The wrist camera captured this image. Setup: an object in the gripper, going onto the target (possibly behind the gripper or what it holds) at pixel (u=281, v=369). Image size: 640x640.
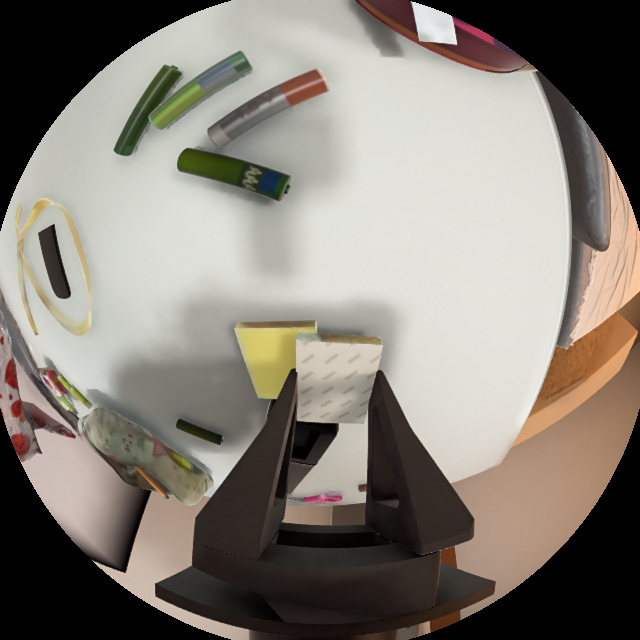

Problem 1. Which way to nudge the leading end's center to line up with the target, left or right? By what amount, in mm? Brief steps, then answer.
Leading end at (334, 379), target at (281, 369)
Gap along the axis ≈ 3.7 mm
Pushed straight on, it lands at (334, 373)
Its miss has a component of 53.6 px right
Scale that way ≈ 2.0 px/mm
Offset = 53.6 / 2.0 = 26.8 mm
Final answer: 26.8 mm left

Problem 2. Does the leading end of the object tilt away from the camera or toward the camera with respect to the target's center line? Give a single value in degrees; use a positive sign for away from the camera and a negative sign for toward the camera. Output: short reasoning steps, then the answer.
If it were straight, the object would be seen about 47° from end-on
It's seen about 39° from end-on
Its back end leans 47 - 39 = 8° toward the camera, so its leading end points away from the camera
Final answer: 8

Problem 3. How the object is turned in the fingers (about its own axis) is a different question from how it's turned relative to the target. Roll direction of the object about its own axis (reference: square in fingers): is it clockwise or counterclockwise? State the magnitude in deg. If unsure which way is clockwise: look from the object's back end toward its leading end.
1° counterclockwise

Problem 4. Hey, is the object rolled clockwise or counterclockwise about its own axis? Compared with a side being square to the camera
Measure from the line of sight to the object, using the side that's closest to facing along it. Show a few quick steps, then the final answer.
Across its leading end, its midline runs from (297, 376) to (370, 380)
Square to the camera, that would run from (298, 379) to (371, 377)
So it's rolled about 6° clockwise
Final answer: clockwise
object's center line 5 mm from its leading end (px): (334, 385)
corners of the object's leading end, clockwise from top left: (297, 331), (379, 336), (362, 413), (298, 411)
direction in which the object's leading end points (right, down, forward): [0.03, -0.41, 0.91]
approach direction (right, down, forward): [0.05, -0.54, 0.84]
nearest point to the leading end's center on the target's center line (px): (280, 374)
